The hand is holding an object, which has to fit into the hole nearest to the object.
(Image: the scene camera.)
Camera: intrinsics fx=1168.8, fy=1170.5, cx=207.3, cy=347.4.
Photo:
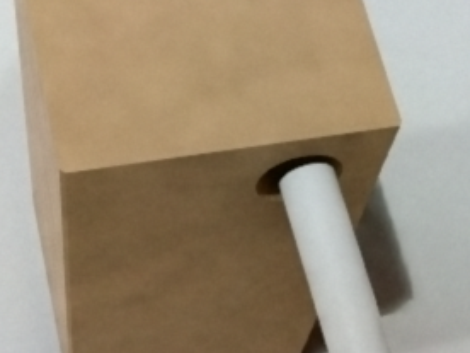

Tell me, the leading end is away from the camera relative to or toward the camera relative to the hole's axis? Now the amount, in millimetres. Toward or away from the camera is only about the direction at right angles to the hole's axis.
Toward, 3.0 mm
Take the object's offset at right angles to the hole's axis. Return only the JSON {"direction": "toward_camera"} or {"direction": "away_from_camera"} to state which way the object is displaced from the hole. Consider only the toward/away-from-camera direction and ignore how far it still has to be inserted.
{"direction": "toward_camera"}
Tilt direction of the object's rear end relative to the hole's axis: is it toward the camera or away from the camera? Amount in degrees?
Away, 1°
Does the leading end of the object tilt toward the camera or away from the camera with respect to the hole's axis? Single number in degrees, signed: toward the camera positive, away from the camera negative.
1
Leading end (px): (306, 178)
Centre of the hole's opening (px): (299, 178)
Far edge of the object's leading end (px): (310, 190)
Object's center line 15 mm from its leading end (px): (335, 277)
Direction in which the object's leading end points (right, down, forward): [-0.22, -0.91, 0.34]
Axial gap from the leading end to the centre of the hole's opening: 1.8 mm
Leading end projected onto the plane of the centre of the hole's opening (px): (303, 167)
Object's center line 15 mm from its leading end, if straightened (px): (334, 277)
